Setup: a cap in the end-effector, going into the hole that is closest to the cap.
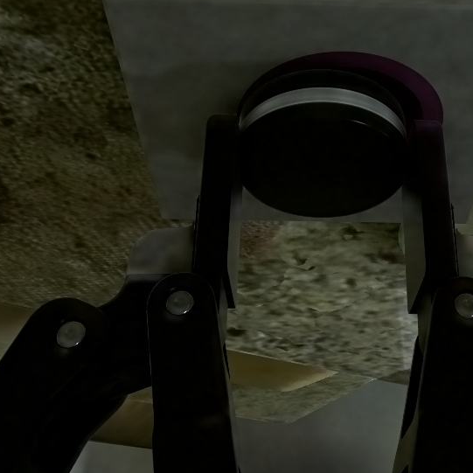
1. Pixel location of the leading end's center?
(322, 126)
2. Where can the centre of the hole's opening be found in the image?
(339, 125)
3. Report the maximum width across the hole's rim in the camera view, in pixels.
168 px
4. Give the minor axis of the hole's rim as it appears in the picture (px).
107 px
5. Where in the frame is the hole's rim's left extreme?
(256, 126)
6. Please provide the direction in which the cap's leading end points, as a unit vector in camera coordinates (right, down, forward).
[0.00, -0.77, 0.64]
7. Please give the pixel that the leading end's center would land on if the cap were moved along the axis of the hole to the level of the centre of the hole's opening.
(322, 118)
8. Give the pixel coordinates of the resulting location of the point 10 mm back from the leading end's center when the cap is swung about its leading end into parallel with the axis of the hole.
(322, 159)
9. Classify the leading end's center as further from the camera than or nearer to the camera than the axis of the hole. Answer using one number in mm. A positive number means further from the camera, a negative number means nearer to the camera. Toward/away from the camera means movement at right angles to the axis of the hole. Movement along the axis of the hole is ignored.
-2.9
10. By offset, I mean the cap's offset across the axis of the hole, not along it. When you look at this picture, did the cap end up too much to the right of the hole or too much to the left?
left
